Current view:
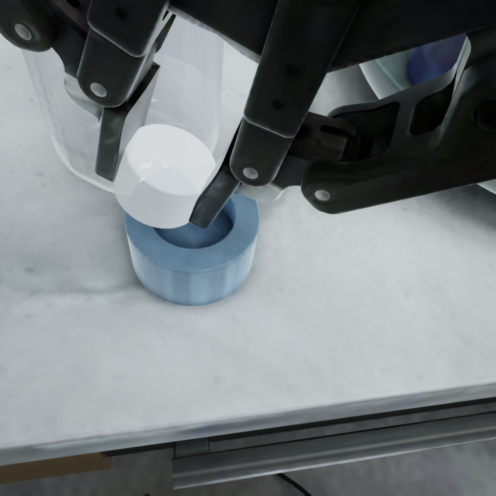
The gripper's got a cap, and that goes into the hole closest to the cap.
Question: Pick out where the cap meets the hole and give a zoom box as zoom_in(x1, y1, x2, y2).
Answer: zoom_in(30, 100, 280, 350)
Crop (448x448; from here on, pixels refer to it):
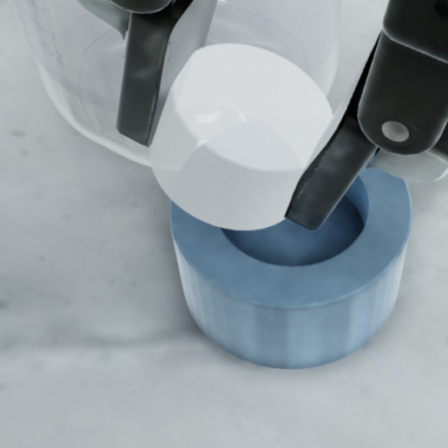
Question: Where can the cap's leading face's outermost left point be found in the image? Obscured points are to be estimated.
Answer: (149, 151)
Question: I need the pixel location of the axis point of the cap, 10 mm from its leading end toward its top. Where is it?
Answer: (244, 131)
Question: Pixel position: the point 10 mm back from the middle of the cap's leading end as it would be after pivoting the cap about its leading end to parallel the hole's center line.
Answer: (226, 130)
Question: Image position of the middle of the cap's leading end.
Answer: (229, 165)
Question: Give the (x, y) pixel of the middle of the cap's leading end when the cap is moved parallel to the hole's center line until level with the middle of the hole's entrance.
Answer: (232, 196)
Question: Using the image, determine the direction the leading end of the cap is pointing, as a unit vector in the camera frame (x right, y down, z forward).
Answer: [-0.41, 0.53, 0.75]
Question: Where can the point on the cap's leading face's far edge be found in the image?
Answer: (228, 107)
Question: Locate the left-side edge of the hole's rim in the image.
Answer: (214, 205)
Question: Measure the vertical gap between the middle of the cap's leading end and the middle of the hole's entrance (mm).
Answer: 9.4
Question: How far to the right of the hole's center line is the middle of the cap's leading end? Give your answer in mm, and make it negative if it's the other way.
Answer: -11.8
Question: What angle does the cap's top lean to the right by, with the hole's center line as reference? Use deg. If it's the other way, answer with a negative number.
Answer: +18.7
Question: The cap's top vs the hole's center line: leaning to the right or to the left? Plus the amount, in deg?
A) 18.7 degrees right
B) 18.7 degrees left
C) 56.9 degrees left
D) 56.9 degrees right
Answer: A
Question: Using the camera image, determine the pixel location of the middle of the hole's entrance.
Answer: (292, 202)
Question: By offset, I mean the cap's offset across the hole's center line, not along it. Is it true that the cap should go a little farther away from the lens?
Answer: No
